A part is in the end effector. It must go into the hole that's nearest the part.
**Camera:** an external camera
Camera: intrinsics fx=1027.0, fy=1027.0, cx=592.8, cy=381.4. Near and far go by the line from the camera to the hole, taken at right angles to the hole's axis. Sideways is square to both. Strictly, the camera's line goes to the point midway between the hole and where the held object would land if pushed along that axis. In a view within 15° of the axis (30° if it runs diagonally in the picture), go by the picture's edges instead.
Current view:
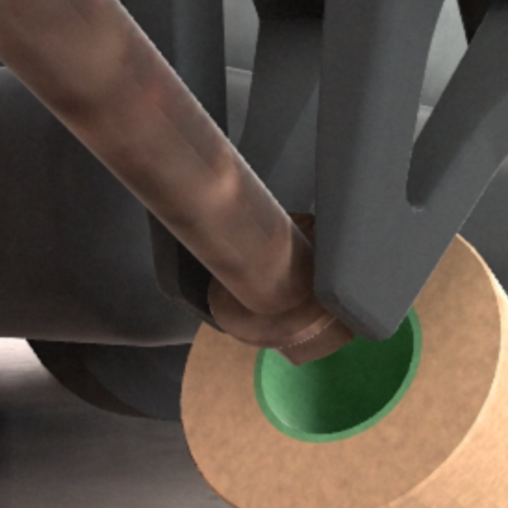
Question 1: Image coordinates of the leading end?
(314, 315)
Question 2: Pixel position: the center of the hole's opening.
(336, 357)
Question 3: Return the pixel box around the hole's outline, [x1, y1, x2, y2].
[261, 284, 413, 434]
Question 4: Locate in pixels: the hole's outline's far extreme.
(289, 312)
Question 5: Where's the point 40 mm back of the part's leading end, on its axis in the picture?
(128, 106)
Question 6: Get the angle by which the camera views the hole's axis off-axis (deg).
37.8°
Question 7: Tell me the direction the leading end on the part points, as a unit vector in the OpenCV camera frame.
[0.17, 0.41, 0.90]
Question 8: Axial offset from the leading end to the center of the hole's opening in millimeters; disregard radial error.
14.1 mm
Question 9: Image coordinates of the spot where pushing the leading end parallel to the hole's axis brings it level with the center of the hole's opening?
(363, 363)
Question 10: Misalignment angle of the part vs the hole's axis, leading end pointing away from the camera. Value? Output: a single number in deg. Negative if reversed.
2.8
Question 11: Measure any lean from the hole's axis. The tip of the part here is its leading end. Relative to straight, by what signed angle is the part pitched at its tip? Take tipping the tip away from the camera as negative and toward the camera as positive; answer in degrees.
-2.8°
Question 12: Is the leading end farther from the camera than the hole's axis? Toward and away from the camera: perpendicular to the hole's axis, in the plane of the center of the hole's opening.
no
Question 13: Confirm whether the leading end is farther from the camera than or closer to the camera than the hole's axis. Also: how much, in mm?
closer, 3.9 mm
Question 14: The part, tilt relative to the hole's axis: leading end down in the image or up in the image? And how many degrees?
down, 2.8°
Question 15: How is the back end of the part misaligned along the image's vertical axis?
Tilted up
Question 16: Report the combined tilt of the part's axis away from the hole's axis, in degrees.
4.0°
